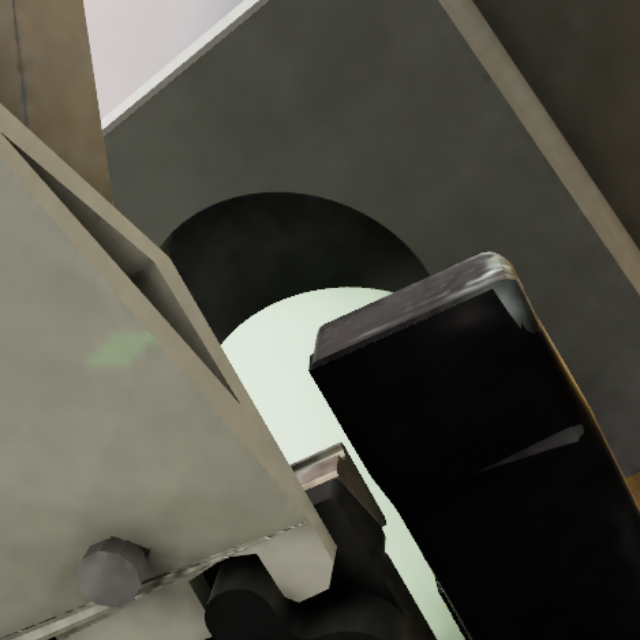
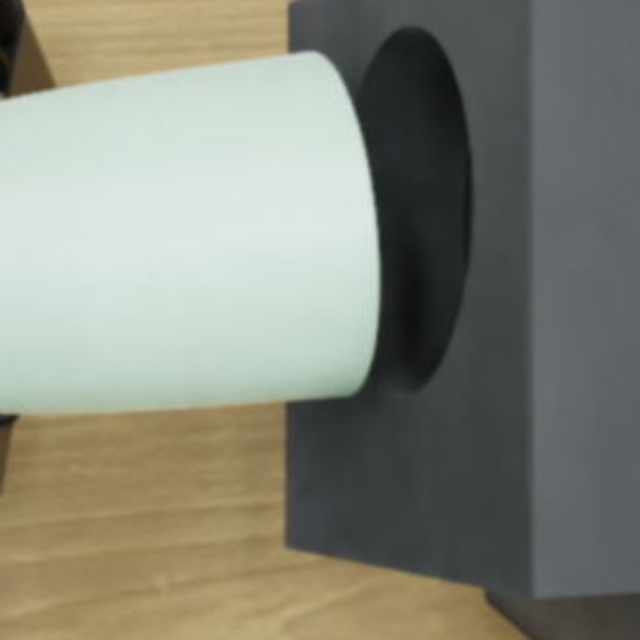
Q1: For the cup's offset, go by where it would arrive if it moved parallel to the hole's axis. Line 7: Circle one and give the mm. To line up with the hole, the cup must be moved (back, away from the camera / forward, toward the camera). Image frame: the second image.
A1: Forward, toward the camera, 24.6 mm
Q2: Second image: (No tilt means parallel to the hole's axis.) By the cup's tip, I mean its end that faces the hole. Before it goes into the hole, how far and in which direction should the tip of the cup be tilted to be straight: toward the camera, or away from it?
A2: 3.6° away from the camera
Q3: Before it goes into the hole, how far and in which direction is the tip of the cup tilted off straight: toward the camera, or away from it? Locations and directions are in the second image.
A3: 3.6° toward the camera
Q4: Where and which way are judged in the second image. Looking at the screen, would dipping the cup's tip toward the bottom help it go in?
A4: Yes
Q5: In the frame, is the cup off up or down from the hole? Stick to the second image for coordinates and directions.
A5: down
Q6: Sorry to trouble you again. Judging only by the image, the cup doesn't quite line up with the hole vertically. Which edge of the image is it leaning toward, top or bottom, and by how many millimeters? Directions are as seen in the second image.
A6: Bottom, 3.1 mm
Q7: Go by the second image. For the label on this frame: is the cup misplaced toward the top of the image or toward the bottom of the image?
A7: Bottom
